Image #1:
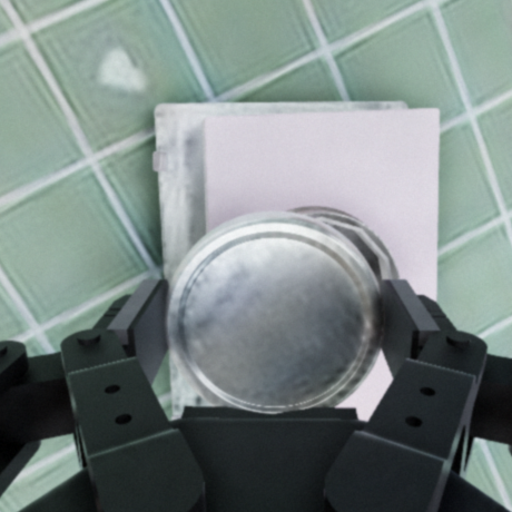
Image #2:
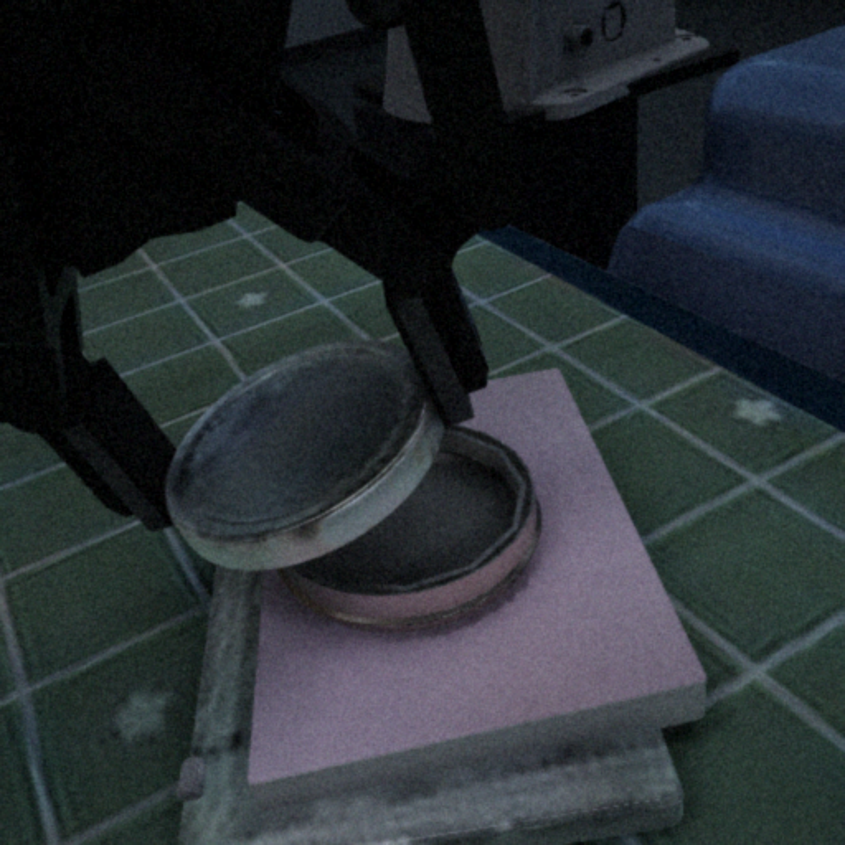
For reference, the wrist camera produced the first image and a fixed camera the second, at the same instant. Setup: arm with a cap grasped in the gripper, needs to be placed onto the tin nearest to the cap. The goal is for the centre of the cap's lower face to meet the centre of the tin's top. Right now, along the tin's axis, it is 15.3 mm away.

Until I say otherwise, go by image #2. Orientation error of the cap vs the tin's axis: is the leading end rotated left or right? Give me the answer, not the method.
right

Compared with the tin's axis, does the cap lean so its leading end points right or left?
right

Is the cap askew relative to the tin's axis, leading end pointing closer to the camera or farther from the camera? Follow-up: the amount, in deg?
2 deg farther

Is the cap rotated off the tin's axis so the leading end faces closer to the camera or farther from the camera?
farther
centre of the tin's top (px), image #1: (317, 301)
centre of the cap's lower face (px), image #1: (274, 315)
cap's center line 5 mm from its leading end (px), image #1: (274, 321)
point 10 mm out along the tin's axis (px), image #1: (327, 310)
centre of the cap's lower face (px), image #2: (310, 457)
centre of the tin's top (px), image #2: (401, 498)
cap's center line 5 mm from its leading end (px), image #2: (301, 442)
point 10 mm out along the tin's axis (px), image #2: (395, 466)
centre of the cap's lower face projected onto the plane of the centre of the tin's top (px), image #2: (323, 507)
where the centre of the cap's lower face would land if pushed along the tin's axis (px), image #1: (264, 301)

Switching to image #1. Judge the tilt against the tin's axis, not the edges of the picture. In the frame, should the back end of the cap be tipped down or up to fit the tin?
up

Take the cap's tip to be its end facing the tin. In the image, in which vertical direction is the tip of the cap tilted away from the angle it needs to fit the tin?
Up

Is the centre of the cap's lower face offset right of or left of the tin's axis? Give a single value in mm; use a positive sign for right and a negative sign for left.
-19.3
